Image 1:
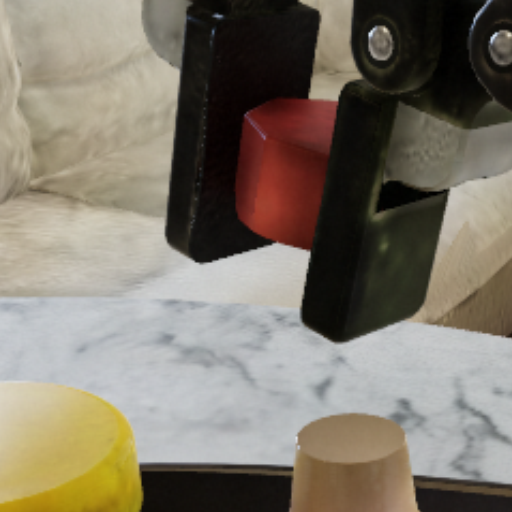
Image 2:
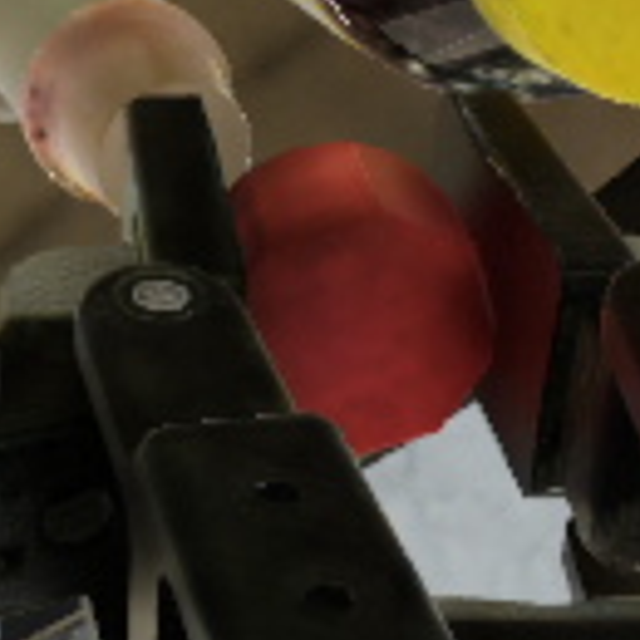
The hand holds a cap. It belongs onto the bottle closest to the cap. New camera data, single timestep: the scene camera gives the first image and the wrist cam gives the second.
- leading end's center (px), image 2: (324, 261)
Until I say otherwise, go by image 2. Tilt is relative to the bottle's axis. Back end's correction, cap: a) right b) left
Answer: a
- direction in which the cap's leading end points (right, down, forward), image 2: [0.03, -0.45, 0.89]
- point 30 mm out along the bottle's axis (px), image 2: (265, 263)
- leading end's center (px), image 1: (316, 219)
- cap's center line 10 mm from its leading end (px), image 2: (345, 315)
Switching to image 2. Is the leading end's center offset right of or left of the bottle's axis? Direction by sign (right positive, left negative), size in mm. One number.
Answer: 2.9
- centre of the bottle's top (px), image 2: (174, 157)
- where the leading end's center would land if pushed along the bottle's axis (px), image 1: (325, 438)
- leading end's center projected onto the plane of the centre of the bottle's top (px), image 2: (201, 130)
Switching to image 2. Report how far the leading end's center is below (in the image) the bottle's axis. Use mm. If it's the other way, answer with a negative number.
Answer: -3.1
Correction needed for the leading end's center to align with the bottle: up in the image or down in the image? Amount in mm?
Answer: 3.1 mm down
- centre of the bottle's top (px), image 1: (351, 437)
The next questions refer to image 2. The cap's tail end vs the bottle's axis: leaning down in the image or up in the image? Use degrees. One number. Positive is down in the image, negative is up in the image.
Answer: 4.8
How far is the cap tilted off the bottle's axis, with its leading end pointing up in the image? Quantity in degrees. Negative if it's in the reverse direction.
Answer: 4.8
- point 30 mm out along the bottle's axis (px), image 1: (346, 263)
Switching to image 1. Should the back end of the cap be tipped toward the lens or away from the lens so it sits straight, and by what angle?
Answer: Away from the lens, 4.0°
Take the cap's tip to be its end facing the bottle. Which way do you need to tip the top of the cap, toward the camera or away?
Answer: away
